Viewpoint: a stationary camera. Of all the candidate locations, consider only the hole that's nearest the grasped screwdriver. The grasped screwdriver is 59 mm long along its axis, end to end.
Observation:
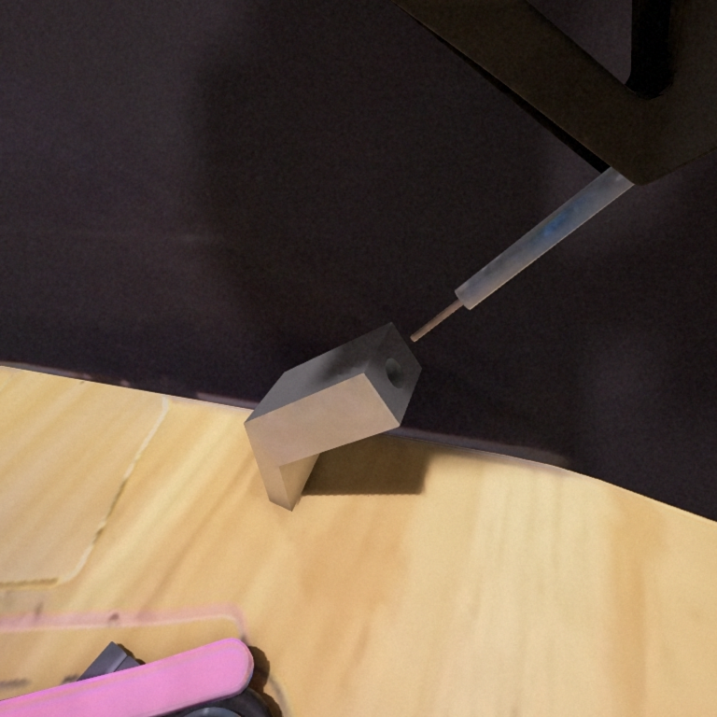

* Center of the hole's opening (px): [395, 373]
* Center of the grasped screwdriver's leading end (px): [412, 339]
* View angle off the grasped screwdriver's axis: 73°
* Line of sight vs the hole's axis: 62°
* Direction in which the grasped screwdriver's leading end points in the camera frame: [-0.72, 0.57, 0.40]

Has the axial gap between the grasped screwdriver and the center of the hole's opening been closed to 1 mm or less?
No
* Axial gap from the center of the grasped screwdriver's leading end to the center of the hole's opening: 9.7 mm
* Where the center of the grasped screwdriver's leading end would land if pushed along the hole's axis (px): [378, 353]

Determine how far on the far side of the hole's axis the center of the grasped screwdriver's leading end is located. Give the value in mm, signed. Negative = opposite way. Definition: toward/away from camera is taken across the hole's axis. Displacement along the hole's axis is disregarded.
-3.7

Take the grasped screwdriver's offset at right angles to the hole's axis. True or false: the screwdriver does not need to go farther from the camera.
False

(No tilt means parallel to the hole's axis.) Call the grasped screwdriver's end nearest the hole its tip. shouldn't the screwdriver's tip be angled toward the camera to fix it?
no

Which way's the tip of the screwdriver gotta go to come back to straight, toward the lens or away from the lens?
Away

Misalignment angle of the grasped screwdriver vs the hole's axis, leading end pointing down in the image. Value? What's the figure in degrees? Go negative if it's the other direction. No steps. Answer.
14

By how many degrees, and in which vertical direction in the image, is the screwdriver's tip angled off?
14° down
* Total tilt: 15°
